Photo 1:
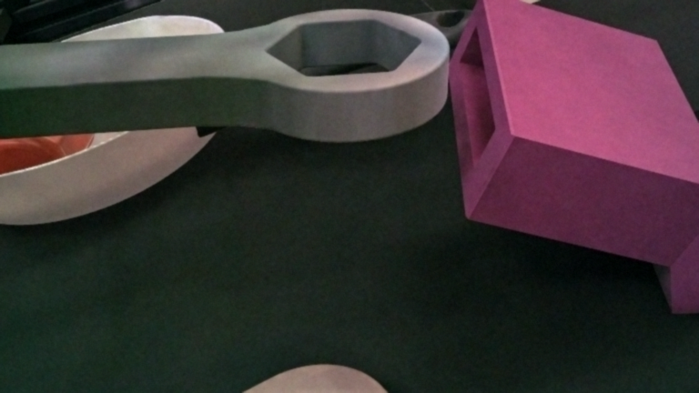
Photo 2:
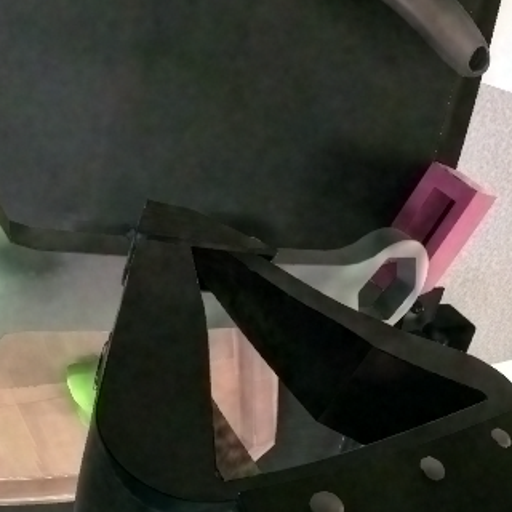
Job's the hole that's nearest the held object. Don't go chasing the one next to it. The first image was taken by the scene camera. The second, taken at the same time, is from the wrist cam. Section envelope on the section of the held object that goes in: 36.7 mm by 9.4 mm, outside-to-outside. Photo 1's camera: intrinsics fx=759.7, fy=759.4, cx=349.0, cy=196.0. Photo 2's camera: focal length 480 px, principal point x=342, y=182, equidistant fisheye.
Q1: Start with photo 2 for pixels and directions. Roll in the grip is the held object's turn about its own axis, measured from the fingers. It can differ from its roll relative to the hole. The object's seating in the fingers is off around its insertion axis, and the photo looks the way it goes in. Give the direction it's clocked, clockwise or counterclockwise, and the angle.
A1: counterclockwise, 10°
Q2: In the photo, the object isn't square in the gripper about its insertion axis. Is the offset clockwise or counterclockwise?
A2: Counterclockwise
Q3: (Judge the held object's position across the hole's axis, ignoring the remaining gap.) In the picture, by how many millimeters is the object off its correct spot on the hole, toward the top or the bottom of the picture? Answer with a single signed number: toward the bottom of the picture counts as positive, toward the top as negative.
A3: +16.7 mm
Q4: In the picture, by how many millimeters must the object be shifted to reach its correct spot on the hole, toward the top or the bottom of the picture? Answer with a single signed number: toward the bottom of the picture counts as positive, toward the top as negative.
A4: -16.7 mm
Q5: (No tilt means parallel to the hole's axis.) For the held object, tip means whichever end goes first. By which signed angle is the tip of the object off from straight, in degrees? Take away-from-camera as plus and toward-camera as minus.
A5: -16°
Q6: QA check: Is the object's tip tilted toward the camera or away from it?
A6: The tip is tilted 16° toward the camera.
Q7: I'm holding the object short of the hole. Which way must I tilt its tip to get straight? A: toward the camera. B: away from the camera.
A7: B
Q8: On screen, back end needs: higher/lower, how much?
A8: Lower, 8°
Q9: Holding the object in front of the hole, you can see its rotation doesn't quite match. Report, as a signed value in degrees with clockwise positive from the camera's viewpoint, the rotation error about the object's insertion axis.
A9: -10 degrees
